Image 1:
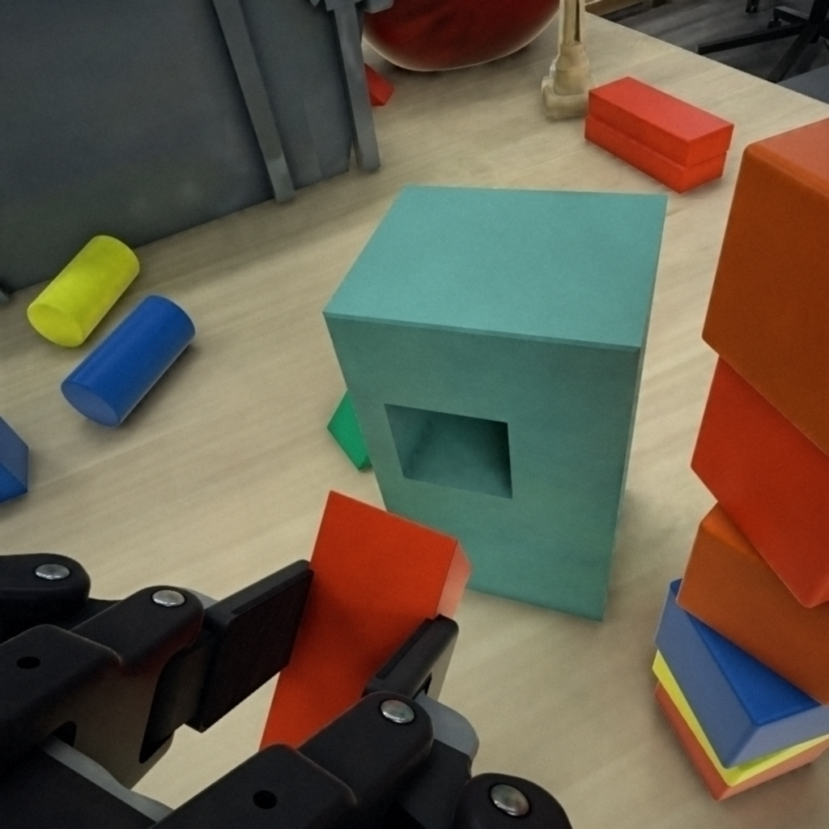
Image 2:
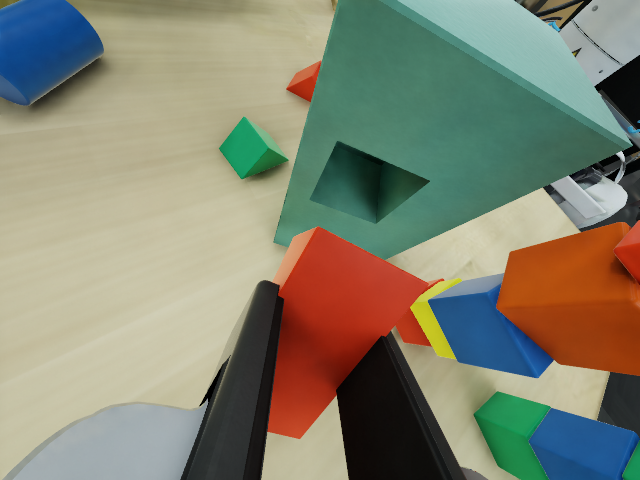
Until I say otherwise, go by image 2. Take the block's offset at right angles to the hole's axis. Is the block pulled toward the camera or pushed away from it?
pulled
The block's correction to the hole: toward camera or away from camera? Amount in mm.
Away from camera, 3.9 mm.
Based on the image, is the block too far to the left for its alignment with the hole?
Yes
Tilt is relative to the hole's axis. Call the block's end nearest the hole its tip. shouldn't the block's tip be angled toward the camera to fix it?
no
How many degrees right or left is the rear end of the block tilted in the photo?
14° left.
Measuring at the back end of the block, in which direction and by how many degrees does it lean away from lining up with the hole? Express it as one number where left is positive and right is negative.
+14°
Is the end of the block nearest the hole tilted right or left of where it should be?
right
